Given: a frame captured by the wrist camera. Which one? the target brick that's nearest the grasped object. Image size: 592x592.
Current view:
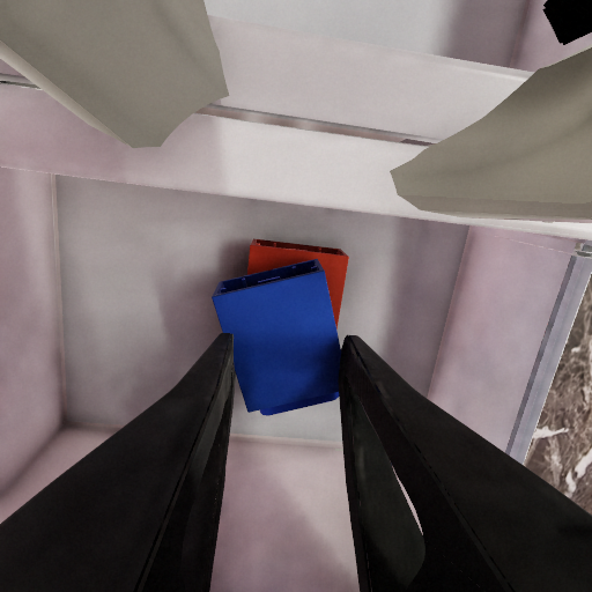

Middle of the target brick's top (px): [292, 308]
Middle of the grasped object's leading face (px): [282, 325]
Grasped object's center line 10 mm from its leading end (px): [283, 337]
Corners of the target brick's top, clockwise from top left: [249, 243], [350, 256], [331, 365], [238, 357]
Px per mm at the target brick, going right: 3.0
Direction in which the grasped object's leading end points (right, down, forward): [-0.06, -0.30, 0.95]
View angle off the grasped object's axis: 22 degrees
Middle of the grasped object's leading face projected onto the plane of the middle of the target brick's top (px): [282, 323]
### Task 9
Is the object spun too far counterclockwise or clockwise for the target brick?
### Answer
Counterclockwise
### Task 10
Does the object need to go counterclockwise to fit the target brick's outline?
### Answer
No
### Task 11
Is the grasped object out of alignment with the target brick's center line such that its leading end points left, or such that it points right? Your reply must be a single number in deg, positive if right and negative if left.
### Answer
-1
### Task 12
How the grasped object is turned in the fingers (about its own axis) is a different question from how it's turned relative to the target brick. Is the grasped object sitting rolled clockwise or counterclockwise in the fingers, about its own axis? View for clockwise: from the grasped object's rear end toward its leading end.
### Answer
Counterclockwise
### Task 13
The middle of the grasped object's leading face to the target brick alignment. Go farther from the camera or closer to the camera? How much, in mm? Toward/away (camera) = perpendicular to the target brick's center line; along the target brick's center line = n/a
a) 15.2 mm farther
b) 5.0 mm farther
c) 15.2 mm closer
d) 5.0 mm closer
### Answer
d
